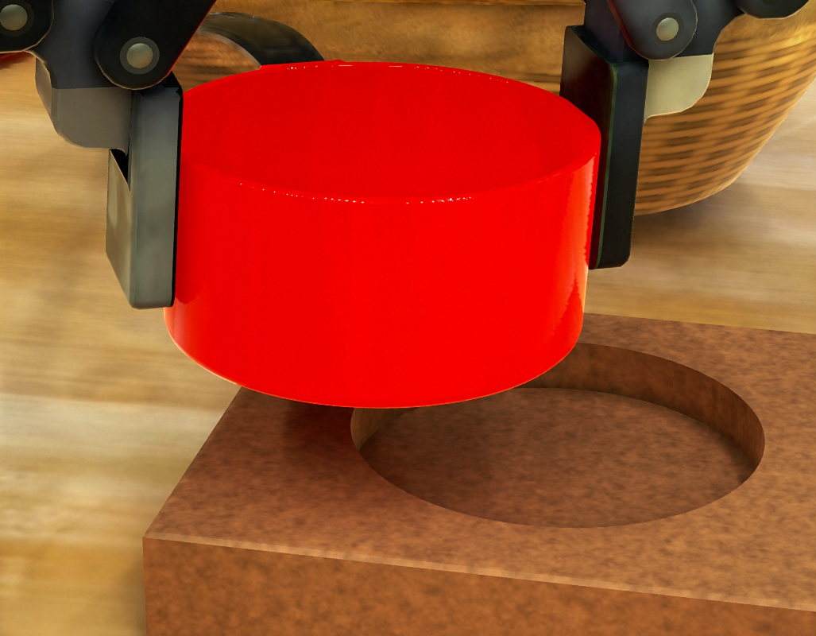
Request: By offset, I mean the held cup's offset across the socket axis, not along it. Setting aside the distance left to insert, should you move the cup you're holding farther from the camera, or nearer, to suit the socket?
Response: Farther
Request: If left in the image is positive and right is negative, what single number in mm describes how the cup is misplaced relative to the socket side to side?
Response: +32.3 mm
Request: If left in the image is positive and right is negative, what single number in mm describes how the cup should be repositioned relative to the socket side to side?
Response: -32.3 mm
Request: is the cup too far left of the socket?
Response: yes
